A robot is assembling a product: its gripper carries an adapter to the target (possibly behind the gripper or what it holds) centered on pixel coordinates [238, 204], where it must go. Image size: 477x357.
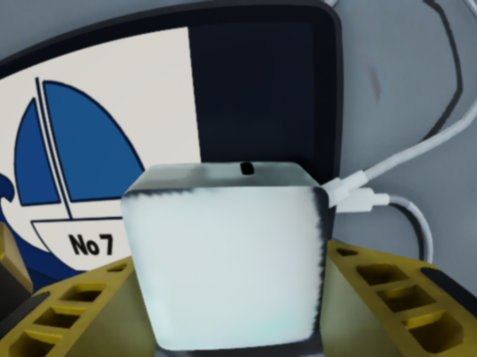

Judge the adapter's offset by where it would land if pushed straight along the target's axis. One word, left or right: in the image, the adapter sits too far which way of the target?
left
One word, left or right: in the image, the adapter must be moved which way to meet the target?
right
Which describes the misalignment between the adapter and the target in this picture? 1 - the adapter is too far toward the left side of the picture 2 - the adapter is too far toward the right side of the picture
1
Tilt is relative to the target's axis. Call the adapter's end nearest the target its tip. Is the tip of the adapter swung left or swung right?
It's swung left.
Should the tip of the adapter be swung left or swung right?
It should be swung right.
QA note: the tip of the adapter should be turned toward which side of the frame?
Right
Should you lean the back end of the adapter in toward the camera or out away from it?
away
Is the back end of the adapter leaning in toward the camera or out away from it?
toward
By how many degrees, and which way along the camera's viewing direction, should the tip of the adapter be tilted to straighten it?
4° toward the camera
